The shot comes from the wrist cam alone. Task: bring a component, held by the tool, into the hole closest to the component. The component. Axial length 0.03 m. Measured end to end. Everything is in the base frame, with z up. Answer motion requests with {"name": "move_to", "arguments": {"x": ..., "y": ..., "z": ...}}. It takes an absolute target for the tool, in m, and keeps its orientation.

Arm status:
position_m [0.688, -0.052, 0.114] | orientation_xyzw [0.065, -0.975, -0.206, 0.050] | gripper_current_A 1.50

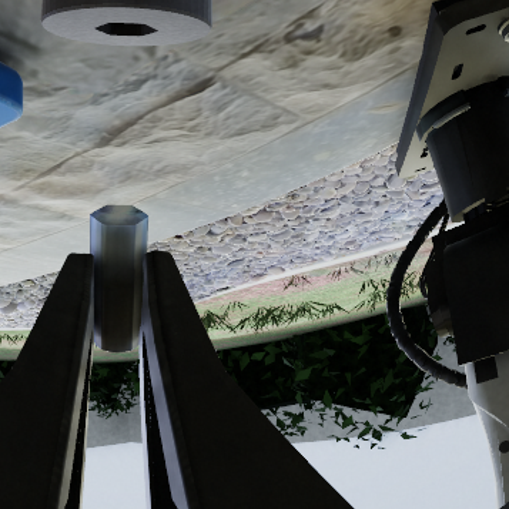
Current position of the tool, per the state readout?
[0.688, -0.052, 0.114]
